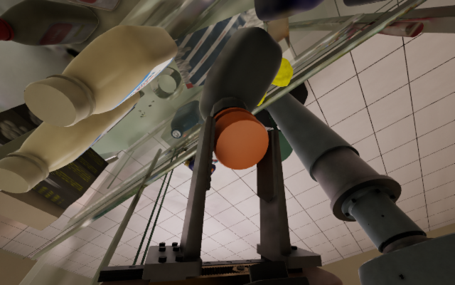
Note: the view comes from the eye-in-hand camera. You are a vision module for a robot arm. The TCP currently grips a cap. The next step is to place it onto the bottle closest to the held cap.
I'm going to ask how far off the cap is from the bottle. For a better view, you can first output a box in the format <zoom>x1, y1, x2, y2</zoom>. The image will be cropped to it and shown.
<zoom>170, 100, 270, 200</zoom>
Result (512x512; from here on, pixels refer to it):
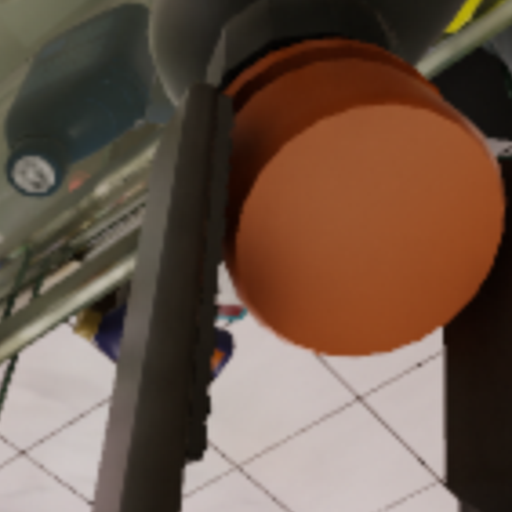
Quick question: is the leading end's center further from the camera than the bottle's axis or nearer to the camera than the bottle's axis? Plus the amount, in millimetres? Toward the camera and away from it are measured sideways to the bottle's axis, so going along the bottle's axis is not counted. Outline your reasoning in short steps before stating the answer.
Leading end at (325, 170), bottle at (314, 139)
Gap along the axis ≈ 5.3 mm
Pushed straight on, it lands at (323, 155)
Its miss has a component of 16.8 px further from the camera
Scale that way ≈ 4.99 px/mm
Offset = 16.8 / 4.99 = 3.4 mm
Final answer: further, 3.4 mm
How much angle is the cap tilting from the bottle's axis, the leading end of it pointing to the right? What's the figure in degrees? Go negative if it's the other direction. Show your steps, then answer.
Leading end at (325, 170)
20 mm back along its center line: (357, 215)
If it were straight, that would be at (335, 233)
The difference has a component of 24.7 px to the right
At about 6.54 px/mm, that's 24.7 / 6.54 = 3.8 mm
Its tail end leans asin(3.8 / 20) = 11° that way, so its leading end points to the left
Final answer: -11
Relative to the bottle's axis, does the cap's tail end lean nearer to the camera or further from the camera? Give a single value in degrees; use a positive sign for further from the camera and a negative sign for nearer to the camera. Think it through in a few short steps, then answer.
Leading end at (325, 170)
20 mm back along its center line: (357, 215)
If it were straight, that would be at (335, 233)
The difference has a component of 12.6 px nearer to the camera
At about 5.45 px/mm, that's 12.6 / 5.45 = 2.3 mm
Its tail end leans asin(2.3 / 20) = 7° that way, so its leading end points further from the camera
Final answer: -7
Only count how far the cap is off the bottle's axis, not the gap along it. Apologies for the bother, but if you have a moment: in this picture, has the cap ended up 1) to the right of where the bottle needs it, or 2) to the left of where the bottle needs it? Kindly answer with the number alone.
1
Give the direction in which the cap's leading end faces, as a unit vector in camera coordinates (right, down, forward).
[-0.22, -0.40, 0.89]
